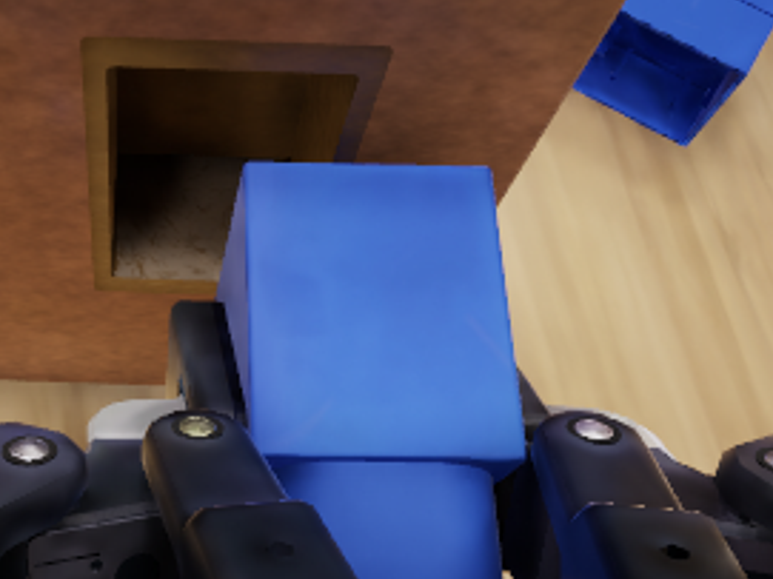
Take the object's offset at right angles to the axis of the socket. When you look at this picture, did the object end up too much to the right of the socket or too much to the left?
right
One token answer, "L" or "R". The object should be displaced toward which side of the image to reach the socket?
L
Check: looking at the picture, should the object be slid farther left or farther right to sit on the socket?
Farther left
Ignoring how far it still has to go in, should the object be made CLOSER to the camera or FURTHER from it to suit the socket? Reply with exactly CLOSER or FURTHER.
CLOSER
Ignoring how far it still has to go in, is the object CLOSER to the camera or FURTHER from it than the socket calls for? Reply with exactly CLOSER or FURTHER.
FURTHER
